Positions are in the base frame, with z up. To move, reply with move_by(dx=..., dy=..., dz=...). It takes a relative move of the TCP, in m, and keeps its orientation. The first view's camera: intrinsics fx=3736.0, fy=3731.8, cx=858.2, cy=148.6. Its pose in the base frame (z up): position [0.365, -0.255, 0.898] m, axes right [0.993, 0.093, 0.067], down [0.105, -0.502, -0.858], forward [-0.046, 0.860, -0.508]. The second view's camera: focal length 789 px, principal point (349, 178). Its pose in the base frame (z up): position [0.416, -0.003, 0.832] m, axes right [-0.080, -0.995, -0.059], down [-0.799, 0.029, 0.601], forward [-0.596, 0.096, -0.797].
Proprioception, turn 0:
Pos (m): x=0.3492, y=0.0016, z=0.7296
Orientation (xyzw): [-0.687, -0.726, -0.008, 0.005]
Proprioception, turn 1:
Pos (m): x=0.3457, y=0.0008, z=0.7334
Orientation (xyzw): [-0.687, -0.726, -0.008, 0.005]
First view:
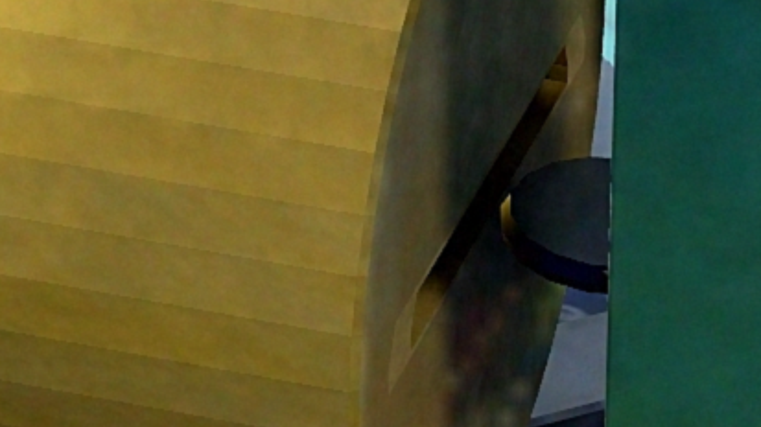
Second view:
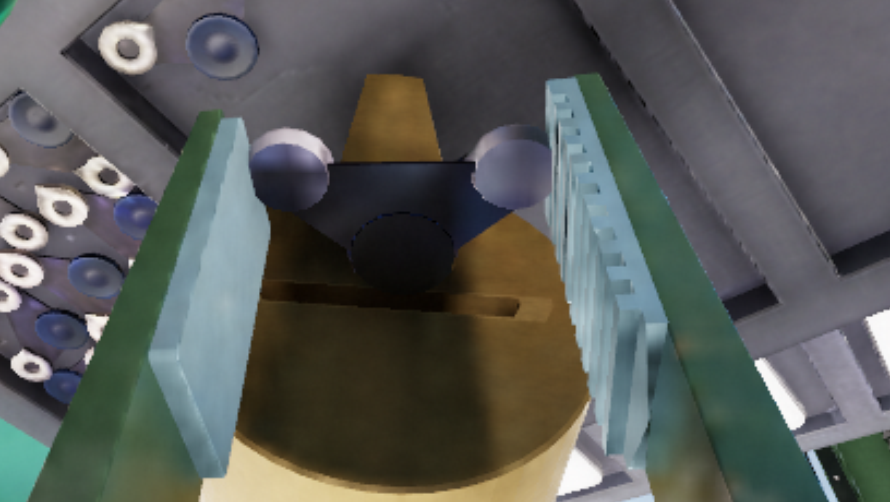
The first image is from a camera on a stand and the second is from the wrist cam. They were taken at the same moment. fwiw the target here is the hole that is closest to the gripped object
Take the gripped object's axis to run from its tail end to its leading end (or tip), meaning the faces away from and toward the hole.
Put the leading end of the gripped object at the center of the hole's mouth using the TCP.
move_by(dx=-0.0010, dy=0.0026, dz=0.0001)
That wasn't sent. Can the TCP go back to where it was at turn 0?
move_by(dx=0.0035, dy=0.0008, dz=-0.0038)
